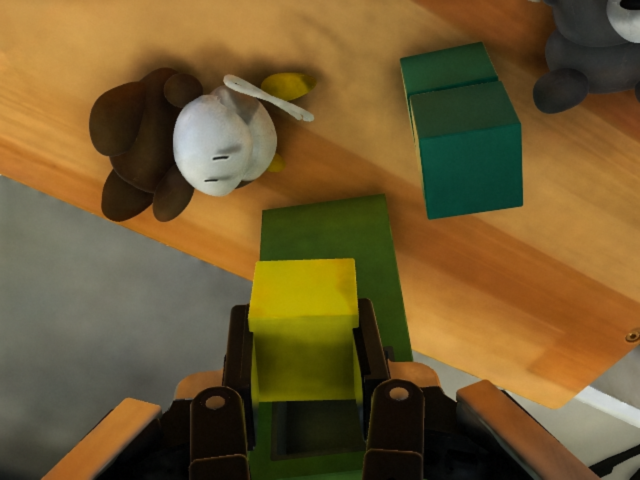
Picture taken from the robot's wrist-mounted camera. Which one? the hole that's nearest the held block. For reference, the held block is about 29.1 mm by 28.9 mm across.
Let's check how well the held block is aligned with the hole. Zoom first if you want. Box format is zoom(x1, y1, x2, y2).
zoom(200, 220, 460, 480)
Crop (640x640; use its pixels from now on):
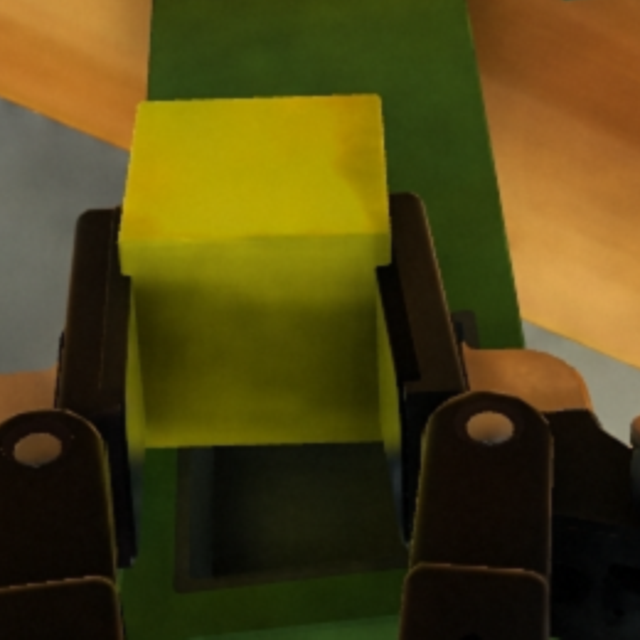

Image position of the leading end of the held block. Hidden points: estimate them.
[267, 365]

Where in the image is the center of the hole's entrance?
[333, 443]

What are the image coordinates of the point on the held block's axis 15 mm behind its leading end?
[262, 264]

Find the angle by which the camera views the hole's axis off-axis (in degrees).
40.2°

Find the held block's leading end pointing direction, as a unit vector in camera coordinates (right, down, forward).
[0.04, 0.87, 0.50]

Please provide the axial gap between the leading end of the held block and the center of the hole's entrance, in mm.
5 mm

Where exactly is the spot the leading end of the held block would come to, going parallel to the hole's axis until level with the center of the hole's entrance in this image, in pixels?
[274, 392]

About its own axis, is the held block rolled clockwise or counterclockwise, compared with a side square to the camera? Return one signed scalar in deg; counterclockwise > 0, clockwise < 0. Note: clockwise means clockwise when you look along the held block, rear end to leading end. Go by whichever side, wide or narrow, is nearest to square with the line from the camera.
-3.0

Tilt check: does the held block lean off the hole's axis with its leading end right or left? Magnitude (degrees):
Left, 7.5°

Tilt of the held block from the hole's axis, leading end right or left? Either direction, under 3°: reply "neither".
Left

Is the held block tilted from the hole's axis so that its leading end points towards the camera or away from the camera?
Towards

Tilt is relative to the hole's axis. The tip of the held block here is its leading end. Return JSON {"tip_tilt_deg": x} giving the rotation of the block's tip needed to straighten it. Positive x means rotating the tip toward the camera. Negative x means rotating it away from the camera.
{"tip_tilt_deg": -7.2}

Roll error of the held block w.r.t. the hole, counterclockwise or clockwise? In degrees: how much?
Clockwise, 0.9°

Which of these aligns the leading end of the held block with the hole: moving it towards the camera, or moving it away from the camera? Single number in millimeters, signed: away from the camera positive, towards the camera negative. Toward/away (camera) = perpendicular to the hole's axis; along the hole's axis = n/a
-10

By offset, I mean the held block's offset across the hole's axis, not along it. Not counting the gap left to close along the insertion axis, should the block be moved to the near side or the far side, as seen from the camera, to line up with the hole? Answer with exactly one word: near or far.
near
